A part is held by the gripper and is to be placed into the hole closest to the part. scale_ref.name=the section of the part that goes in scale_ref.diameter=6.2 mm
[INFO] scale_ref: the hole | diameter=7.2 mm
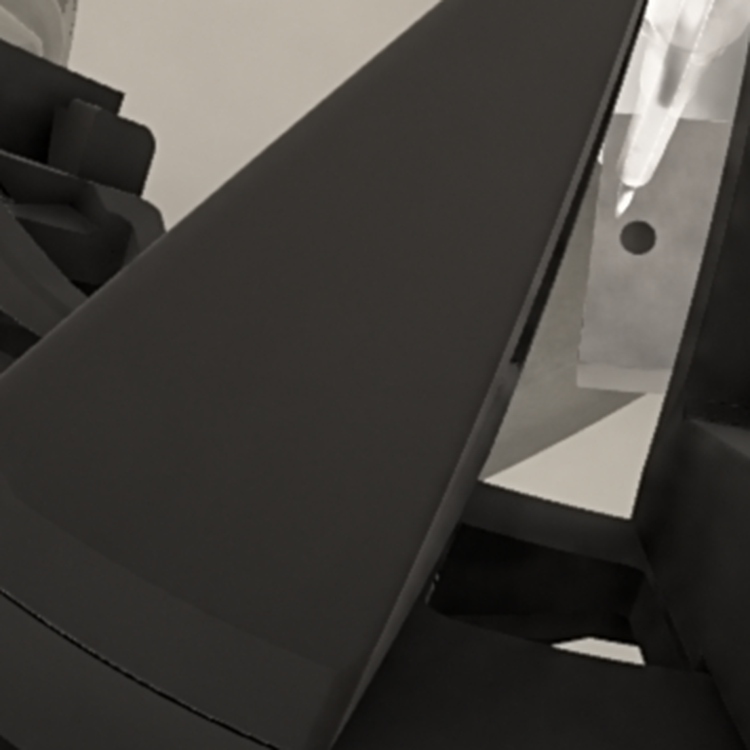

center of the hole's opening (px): (638, 237)
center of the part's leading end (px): (619, 207)
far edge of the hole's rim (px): (641, 220)
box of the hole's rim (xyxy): [619, 220, 656, 255]
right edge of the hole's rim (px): (656, 240)
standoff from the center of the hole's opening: 15 mm
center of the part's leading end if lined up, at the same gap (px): (644, 215)
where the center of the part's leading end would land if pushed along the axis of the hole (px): (615, 230)

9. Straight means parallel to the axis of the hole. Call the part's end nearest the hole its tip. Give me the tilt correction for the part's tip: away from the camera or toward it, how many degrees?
Away from the camera, 5°

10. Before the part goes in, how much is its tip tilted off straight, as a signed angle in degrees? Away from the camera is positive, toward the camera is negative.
-5°

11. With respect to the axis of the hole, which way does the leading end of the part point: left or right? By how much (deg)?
left, 5 degrees

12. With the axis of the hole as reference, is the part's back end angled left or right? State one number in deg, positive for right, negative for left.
5
